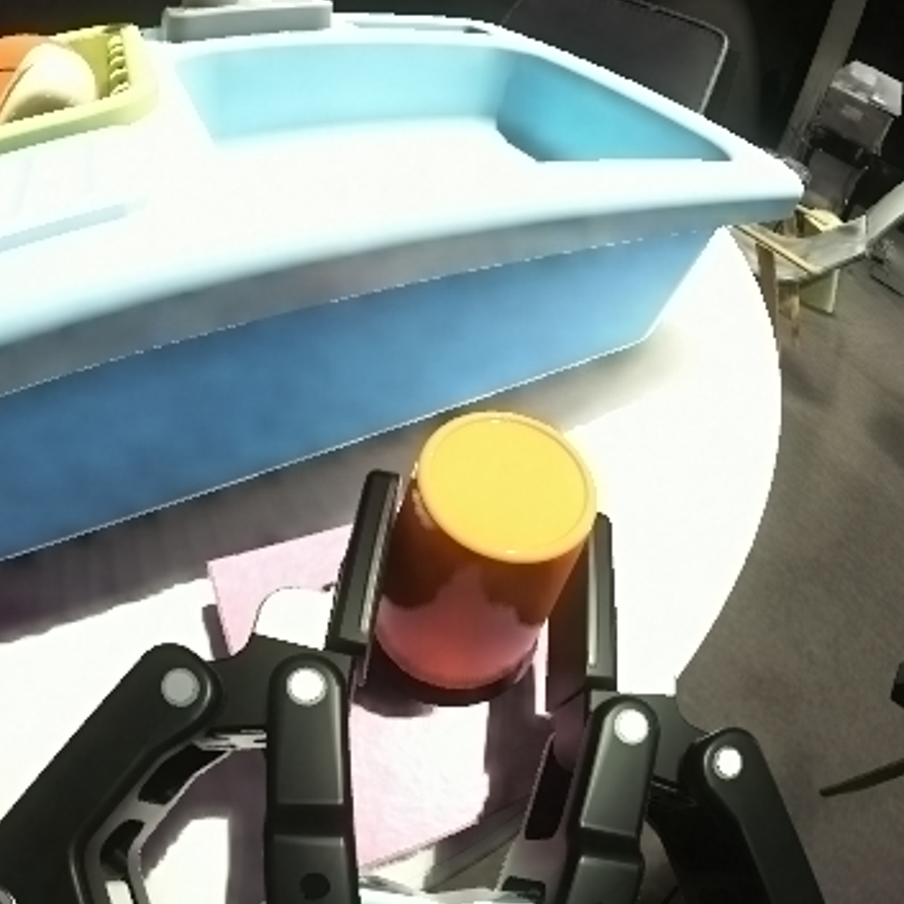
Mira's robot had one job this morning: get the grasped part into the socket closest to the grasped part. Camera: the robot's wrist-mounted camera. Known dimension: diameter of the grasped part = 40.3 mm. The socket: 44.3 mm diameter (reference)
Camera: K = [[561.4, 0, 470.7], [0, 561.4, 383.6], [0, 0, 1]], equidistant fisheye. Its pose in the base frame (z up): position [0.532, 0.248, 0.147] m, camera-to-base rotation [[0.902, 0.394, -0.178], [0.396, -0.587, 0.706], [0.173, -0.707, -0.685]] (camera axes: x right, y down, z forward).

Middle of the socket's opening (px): (449, 618)
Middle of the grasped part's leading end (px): (455, 608)
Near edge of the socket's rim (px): (415, 700)
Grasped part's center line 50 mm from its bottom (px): (506, 489)
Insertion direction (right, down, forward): [-0.17, 0.71, 0.69]
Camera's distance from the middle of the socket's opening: 13.7 cm
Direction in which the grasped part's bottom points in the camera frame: [-0.19, 0.72, 0.67]
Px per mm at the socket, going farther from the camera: 3.8
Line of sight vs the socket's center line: 23°
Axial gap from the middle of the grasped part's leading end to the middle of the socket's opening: 1.3 mm
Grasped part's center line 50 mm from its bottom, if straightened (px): (500, 492)
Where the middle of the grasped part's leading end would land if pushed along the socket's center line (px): (454, 610)

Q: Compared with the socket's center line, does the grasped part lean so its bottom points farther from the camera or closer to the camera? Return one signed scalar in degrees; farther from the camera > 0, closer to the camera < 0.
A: -1

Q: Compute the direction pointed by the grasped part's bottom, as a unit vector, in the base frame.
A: [-0.01, -0.02, -1.00]

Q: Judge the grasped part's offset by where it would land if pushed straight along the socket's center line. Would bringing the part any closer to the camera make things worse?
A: No

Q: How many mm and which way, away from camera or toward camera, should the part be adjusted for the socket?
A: 2.4 mm toward the camera.

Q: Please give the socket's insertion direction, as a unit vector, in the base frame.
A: [0.00, 0.00, -1.00]

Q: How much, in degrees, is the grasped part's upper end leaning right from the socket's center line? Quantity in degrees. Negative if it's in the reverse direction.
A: 1

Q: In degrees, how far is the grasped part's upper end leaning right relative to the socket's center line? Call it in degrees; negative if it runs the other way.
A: 1

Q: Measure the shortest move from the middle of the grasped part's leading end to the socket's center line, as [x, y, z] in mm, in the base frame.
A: [-0.3, -2.4, 0.0]
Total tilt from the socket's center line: 1°
